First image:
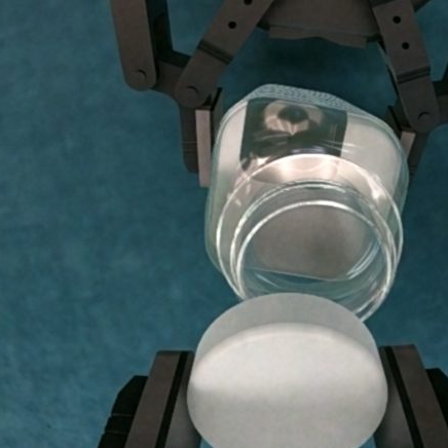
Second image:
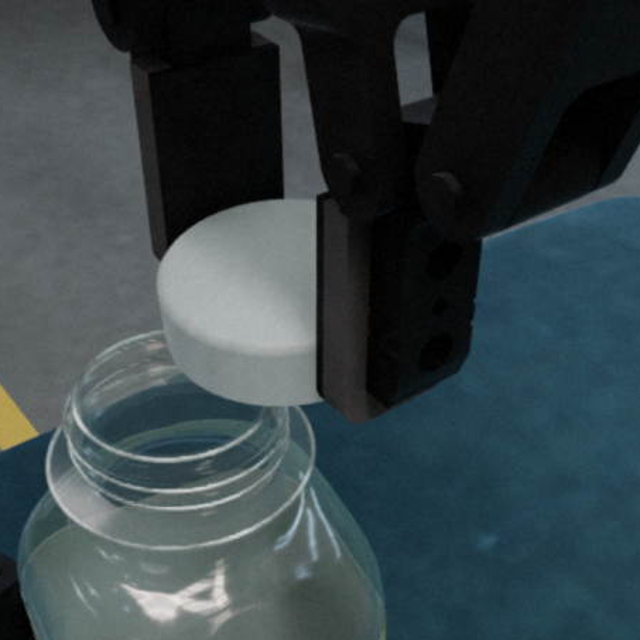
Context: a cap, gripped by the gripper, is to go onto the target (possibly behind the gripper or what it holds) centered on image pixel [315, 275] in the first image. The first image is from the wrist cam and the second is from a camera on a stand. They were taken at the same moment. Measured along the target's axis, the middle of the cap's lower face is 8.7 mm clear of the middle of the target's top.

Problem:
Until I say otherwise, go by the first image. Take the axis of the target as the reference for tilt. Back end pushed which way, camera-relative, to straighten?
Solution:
Away from the camera.
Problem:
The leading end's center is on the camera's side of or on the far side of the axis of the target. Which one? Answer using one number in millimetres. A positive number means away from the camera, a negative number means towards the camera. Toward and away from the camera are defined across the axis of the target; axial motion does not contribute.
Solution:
18
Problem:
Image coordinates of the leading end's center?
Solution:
(286, 374)
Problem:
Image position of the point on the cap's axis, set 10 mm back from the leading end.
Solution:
(287, 406)
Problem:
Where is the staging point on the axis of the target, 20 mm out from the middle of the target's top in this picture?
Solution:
(323, 336)
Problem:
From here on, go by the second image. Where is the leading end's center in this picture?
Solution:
(289, 323)
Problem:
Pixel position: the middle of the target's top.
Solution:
(175, 390)
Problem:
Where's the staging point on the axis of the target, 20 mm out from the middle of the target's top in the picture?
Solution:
(160, 291)
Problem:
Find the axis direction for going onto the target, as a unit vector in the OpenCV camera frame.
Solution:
[-0.12, 0.71, 0.70]
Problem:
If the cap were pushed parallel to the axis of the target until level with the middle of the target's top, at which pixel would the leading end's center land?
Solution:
(291, 364)
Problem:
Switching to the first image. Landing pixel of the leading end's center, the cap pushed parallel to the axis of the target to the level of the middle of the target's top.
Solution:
(286, 348)
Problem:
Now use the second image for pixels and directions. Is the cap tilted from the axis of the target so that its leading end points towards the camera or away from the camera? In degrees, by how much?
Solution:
1° away
